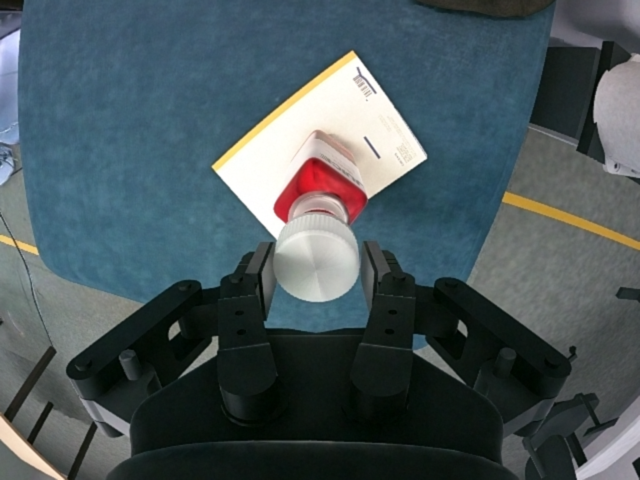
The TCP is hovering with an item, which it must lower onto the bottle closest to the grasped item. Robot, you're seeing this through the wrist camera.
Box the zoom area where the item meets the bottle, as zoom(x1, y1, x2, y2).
zoom(240, 150, 420, 330)
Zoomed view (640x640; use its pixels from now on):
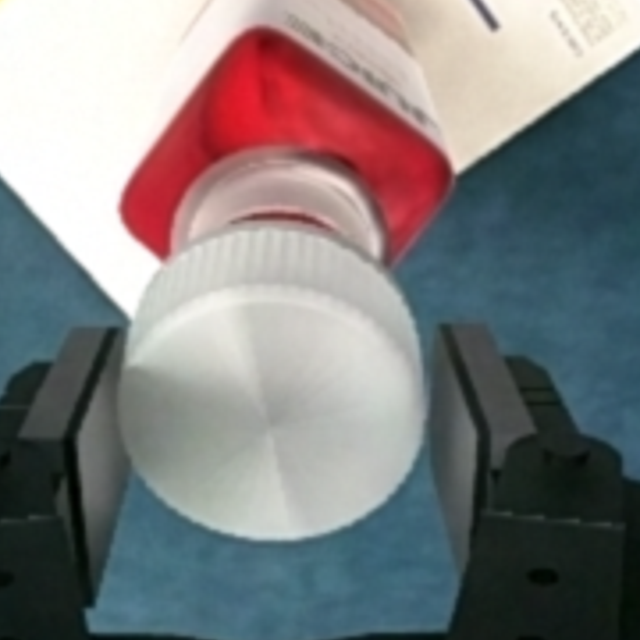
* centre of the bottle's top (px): (278, 299)
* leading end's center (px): (274, 349)
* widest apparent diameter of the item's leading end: 286 px
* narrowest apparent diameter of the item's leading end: 245 px
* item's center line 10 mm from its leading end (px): (273, 388)
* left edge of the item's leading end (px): (129, 345)
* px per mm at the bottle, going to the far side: 5.2
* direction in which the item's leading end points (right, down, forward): [0.01, -0.50, 0.87]
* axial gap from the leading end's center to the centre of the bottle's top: 32.1 mm
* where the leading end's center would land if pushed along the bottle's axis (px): (277, 253)
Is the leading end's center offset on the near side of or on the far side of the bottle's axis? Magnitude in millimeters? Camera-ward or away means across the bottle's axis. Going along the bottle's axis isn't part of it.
near side, 8.6 mm
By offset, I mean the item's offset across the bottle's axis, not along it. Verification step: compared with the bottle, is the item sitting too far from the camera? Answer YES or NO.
NO
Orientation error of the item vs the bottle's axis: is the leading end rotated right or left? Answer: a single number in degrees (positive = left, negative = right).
0
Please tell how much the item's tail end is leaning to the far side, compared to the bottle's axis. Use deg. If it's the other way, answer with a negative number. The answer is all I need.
2
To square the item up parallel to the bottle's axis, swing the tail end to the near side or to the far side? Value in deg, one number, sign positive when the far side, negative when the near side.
-2
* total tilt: 2°
